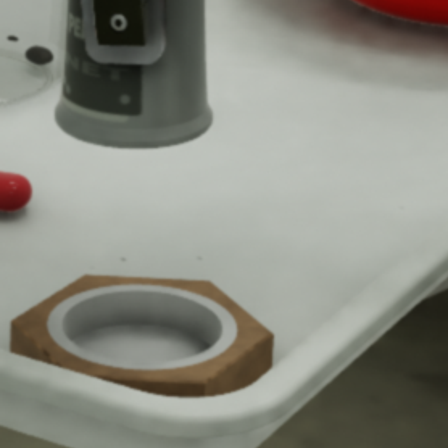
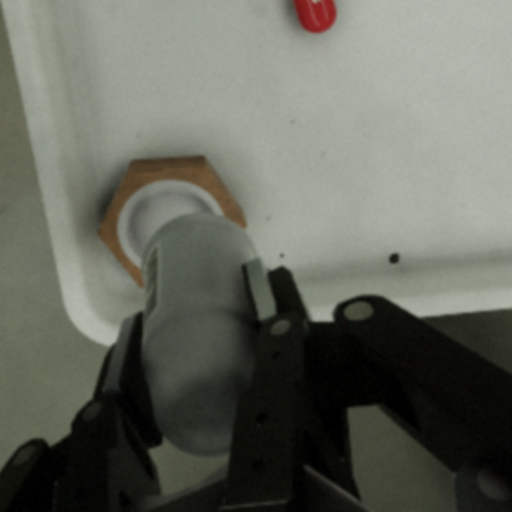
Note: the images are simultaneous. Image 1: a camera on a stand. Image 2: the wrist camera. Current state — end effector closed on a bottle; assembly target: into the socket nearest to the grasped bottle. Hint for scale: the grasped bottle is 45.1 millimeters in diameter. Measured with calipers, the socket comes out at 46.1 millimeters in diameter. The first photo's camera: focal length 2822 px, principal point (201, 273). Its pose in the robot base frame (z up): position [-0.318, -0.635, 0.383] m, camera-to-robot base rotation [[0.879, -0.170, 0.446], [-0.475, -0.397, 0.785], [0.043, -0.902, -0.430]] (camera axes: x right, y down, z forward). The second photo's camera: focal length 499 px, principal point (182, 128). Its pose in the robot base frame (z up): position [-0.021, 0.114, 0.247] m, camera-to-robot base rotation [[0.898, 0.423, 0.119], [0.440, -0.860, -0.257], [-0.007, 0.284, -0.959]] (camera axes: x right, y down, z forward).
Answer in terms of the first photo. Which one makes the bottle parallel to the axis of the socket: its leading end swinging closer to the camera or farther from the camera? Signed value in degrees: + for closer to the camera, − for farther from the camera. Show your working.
Leading end at (133, 120)
10 mm back along its center line: (134, 87)
If it were straight, that would be at (134, 87)
The difference has a component of 0.3 px farther from the camera
At about 1.31 px/mm, that's 0.3 / 1.31 = 0.2 mm
Its rear end leans asin(0.2 / 10) = 1° that way, so its leading end points closer to the camera
So: -1
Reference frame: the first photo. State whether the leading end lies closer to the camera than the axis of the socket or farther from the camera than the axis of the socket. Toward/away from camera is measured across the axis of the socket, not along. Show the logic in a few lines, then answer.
The first photo: leading end at (133, 120), socket at (142, 325)
The second photo: leading end at (200, 265), socket at (171, 230)
Let g be the gap along the axis, d the offset away from the first photo's camera, and s the offset to the right in the first photo
s ≈ -4.7 mm
In the first photo it looks 58.3 mm out along the axis: 0.89 g + 0.45 d = 58.3
In the second photo it looks 12.5 mm out along the axis: 0.47 g - 0.56 d + 0.68 s = 12.5
Solving: g = 55.9 mm, d = 18.9 mm
So: Farther
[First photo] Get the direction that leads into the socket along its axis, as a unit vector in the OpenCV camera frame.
[-0.04, 0.90, 0.43]
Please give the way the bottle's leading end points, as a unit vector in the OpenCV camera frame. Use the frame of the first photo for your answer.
[-0.03, 0.91, 0.41]
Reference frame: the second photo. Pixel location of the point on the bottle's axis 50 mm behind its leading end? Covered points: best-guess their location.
(206, 355)
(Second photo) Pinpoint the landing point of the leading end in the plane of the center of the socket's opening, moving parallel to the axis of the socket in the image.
(197, 203)
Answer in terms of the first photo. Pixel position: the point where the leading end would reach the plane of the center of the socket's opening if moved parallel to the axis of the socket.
(127, 296)
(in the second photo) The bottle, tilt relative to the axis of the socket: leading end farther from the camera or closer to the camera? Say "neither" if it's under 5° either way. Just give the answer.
neither
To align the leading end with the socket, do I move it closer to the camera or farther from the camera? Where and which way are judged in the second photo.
Farther
